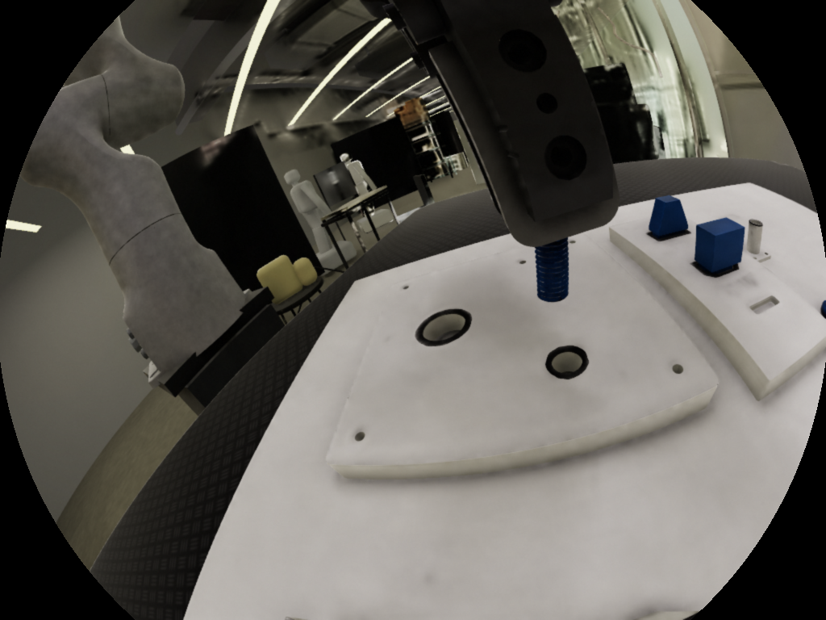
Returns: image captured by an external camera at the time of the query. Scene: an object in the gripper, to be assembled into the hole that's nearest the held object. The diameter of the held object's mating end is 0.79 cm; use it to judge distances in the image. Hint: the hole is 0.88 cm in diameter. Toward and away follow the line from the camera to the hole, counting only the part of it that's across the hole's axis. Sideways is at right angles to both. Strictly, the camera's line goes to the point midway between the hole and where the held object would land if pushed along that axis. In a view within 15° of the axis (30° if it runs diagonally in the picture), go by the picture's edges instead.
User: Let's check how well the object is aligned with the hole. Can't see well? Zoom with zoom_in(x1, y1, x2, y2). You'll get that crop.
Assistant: zoom_in(470, 210, 680, 420)
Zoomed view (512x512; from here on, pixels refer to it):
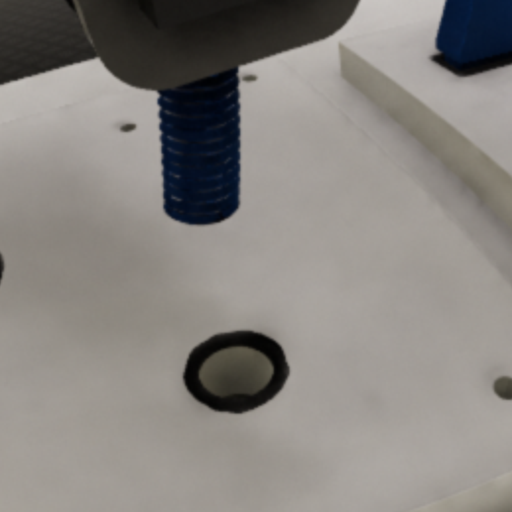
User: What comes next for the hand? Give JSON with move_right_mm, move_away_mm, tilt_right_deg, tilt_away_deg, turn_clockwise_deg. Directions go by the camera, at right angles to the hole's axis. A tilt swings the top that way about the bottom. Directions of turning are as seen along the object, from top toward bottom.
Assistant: {"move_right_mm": 2.2, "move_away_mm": -2.9, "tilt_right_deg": -7, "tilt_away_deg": -1, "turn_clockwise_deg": 0}
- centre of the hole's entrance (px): (235, 369)
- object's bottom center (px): (201, 204)
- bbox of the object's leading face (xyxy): [163, 184, 239, 226]
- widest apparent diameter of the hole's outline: 76 px
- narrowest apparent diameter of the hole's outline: 56 px
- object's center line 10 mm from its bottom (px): (199, 113)
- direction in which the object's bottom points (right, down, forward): [0.26, 0.82, 0.51]
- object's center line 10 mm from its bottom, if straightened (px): (187, 114)
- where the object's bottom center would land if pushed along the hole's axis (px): (216, 353)
